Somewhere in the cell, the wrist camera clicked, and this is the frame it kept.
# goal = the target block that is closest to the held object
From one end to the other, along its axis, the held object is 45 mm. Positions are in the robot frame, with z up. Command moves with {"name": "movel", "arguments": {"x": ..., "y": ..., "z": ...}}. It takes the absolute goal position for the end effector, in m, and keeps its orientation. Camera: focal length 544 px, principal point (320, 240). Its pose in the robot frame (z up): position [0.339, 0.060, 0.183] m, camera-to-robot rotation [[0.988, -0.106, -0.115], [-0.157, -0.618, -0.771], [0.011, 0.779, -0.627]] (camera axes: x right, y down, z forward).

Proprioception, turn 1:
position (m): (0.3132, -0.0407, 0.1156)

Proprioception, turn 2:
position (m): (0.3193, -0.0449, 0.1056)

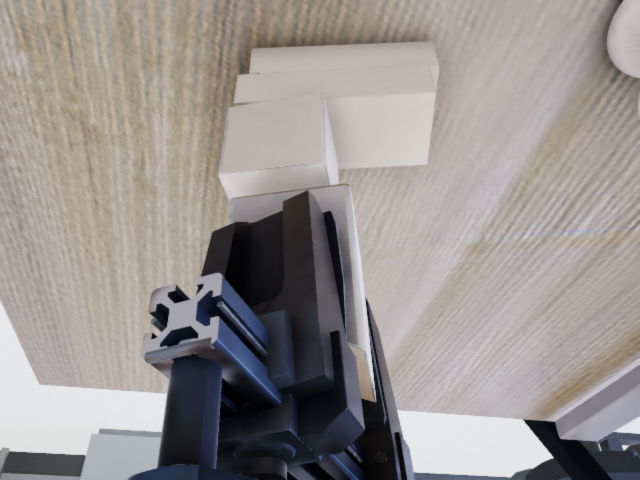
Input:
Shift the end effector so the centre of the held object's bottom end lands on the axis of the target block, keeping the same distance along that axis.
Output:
{"name": "movel", "arguments": {"x": 0.3142, "y": -0.0478, "z": 0.1056}}
